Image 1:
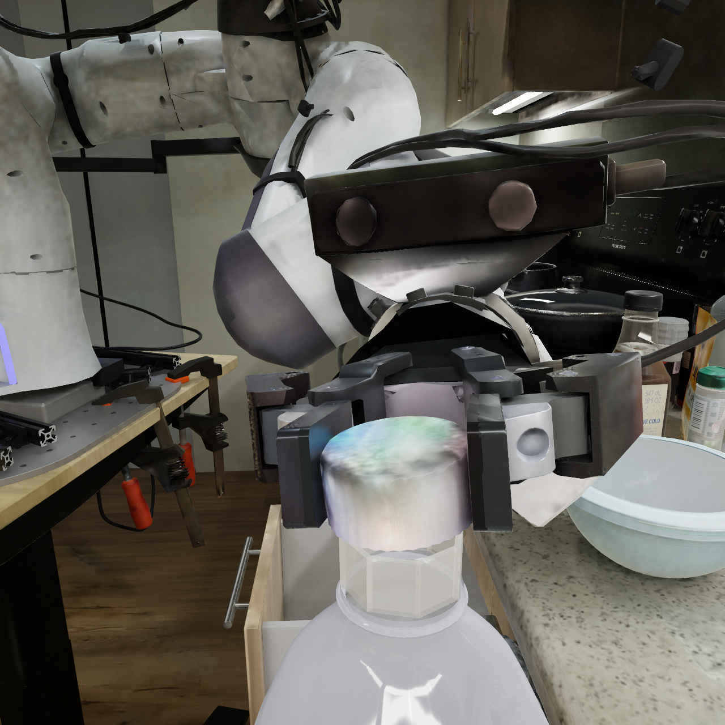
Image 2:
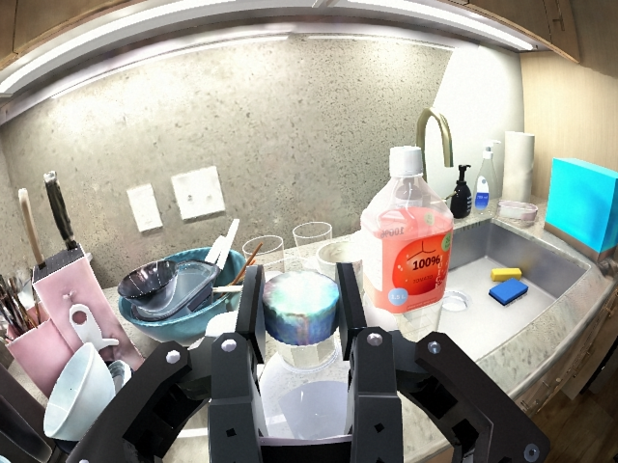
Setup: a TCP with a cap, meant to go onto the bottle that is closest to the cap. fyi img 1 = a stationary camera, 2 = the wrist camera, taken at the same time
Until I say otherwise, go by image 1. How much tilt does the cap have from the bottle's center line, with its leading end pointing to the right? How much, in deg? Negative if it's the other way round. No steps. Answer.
7
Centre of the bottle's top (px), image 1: (402, 528)
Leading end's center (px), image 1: (403, 509)
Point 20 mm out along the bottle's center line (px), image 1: (402, 444)
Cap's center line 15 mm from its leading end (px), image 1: (395, 446)
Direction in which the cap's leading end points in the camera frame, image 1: [0.13, 0.96, 0.26]
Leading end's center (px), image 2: (301, 319)
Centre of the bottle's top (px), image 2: (303, 326)
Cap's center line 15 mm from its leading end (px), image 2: (300, 291)
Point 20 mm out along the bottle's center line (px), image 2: (296, 290)
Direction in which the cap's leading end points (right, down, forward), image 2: [0.01, 0.93, 0.37]
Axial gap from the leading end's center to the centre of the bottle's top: 4.5 mm
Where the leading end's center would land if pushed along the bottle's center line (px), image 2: (302, 326)
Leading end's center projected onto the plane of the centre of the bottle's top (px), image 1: (403, 527)
